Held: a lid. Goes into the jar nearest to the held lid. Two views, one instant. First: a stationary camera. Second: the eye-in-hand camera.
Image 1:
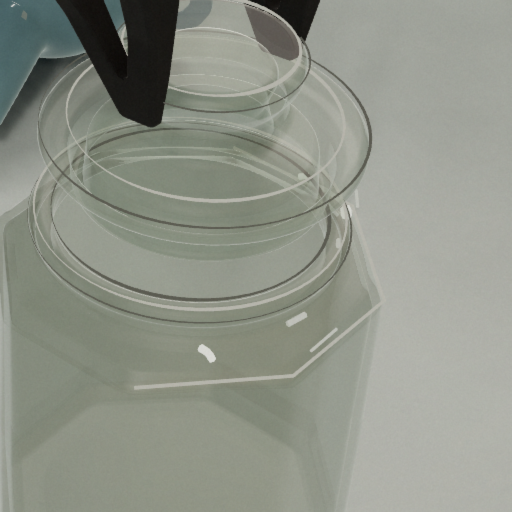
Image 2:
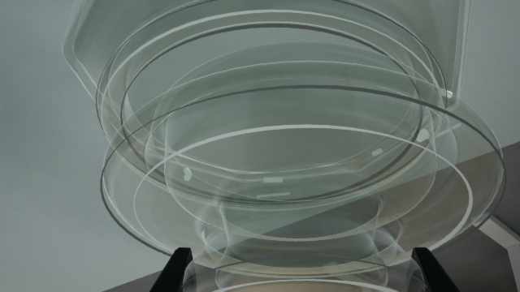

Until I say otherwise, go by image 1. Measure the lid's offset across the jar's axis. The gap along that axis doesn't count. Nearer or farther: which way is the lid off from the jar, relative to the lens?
Farther
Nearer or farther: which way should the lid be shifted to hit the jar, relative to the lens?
Nearer
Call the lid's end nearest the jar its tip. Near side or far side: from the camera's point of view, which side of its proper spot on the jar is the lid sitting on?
Far side
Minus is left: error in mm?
2.5 mm
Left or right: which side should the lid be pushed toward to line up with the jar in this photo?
left
